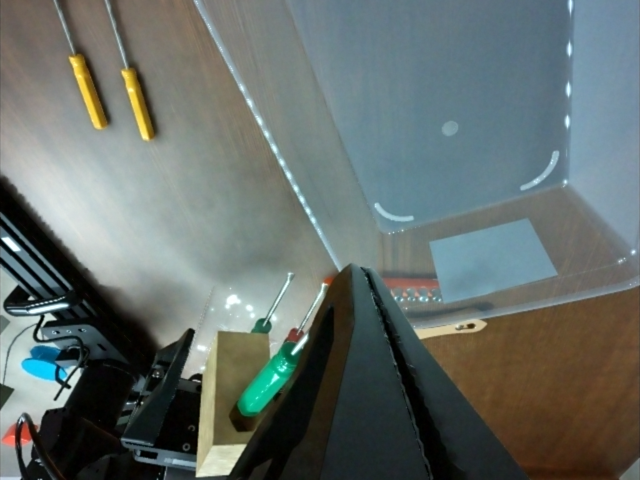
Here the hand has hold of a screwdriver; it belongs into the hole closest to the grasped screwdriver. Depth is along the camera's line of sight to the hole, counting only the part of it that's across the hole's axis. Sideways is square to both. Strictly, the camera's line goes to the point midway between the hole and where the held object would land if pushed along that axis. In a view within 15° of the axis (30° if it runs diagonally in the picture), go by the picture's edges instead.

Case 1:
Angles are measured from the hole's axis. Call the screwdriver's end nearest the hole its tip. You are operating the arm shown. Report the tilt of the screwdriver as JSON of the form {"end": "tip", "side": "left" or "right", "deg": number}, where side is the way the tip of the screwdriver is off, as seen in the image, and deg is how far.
{"end": "tip", "side": "left", "deg": 5.0}
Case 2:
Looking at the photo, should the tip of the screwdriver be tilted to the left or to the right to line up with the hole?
To the right.
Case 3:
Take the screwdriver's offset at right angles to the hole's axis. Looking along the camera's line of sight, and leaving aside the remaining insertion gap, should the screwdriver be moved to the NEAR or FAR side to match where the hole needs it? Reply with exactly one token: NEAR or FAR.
NEAR
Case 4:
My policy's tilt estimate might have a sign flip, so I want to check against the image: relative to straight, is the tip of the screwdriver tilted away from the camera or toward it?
The tip is tilted toward the camera.
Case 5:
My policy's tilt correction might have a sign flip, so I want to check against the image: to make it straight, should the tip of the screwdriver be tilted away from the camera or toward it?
The tip should be tilted away from the camera.
